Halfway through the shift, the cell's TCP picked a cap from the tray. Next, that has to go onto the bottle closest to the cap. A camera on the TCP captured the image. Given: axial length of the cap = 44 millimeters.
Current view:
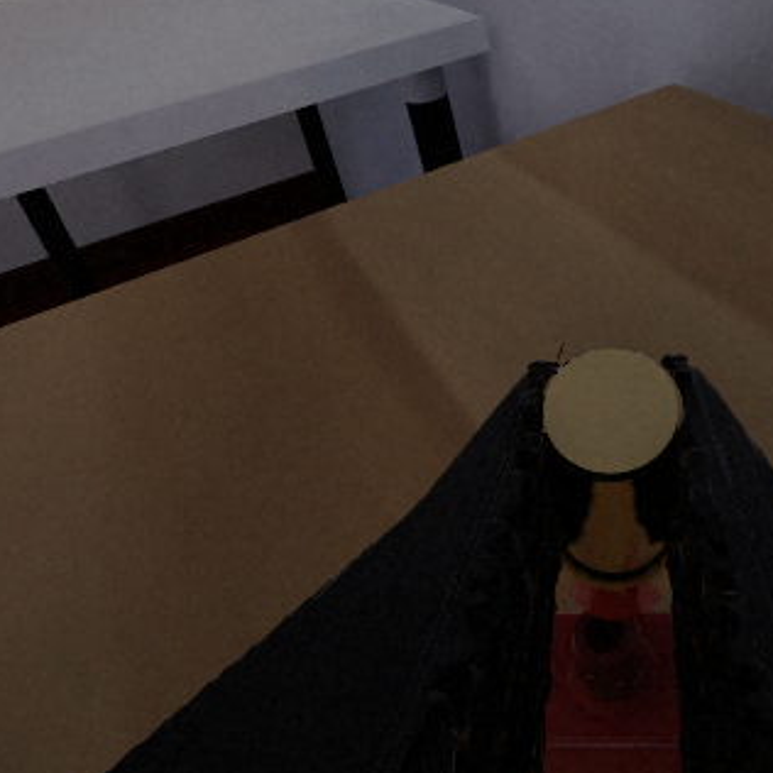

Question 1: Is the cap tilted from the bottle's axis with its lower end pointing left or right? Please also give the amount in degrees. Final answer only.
2° left
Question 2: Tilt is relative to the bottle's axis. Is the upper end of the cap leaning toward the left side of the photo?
No
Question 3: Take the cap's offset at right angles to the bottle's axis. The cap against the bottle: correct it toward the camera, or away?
away
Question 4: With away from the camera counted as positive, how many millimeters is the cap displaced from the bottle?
-0.9 mm
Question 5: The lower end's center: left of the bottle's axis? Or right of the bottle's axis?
Right
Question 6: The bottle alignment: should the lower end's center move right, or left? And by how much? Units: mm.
3.9 mm left
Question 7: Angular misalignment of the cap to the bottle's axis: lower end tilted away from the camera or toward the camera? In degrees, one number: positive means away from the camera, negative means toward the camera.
19
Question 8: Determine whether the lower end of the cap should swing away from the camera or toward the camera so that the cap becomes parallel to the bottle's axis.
Toward
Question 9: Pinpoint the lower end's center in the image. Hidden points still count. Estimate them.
(616,553)
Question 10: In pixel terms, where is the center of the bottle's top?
(604,632)
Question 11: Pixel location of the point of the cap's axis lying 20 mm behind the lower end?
(614,498)
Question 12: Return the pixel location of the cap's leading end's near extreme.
(629,619)
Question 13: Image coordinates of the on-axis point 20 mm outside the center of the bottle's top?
(588,548)
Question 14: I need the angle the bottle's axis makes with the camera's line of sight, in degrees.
32
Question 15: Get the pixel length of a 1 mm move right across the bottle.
6.4
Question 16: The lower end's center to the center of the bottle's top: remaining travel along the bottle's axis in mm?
18.7 mm
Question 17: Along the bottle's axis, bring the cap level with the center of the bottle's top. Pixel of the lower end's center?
(630,631)
